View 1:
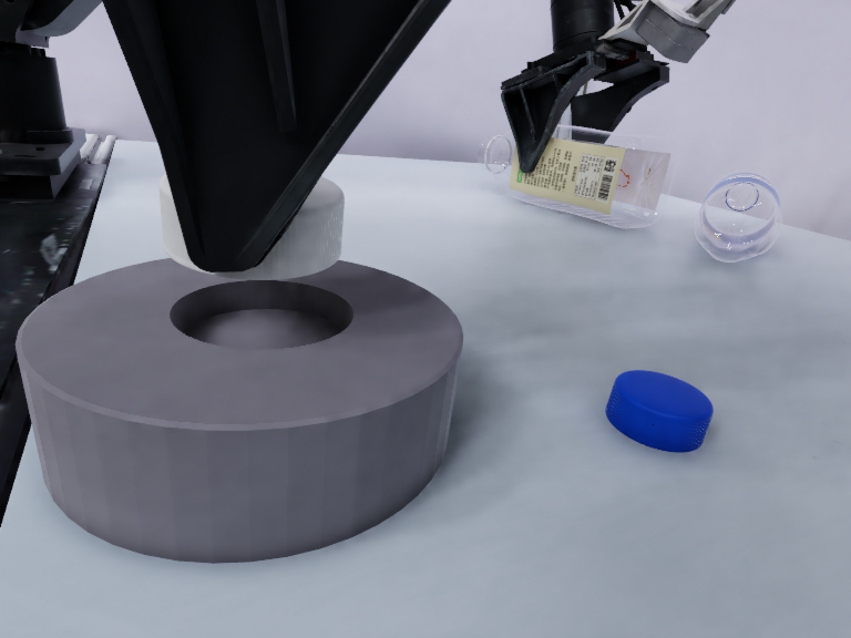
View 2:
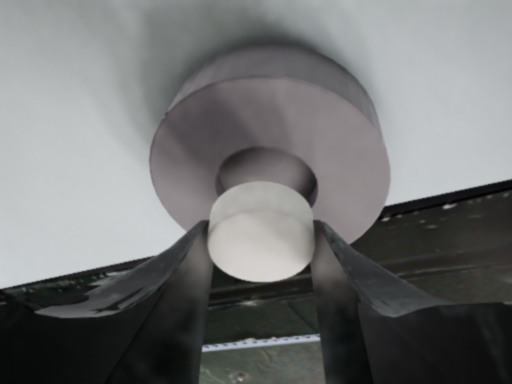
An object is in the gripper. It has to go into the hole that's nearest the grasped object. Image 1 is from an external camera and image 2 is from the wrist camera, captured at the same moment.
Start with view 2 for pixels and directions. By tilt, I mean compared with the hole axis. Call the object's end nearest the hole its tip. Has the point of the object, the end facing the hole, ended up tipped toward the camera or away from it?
Away from it
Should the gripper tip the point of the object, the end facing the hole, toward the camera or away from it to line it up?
Toward the camera
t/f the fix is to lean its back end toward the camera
false
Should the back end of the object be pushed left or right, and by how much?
Left, 5°
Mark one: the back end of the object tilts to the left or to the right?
right
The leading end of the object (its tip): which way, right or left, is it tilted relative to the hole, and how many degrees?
Left, 5°
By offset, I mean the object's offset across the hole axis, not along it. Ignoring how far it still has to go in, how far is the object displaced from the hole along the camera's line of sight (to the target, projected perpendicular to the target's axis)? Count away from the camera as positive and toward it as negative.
+2 mm
